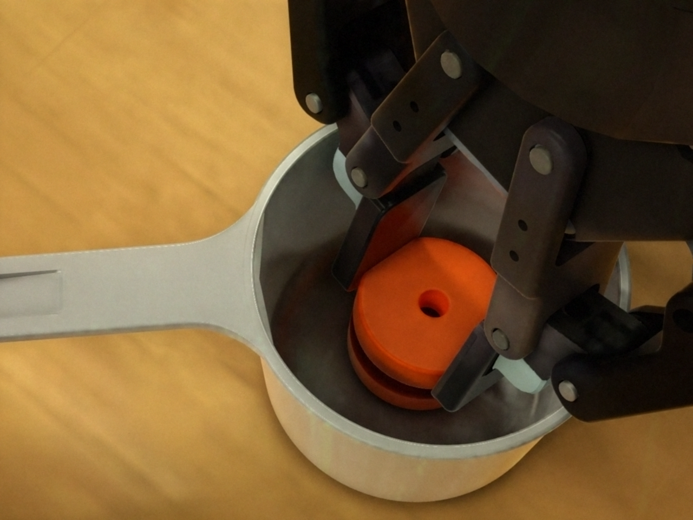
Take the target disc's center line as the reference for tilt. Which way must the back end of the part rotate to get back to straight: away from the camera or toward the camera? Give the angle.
Toward the camera, 4°
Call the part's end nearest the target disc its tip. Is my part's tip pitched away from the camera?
No.
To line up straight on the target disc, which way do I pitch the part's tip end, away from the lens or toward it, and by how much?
Away from the lens, 4°
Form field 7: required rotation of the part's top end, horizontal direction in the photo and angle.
Left, 3°
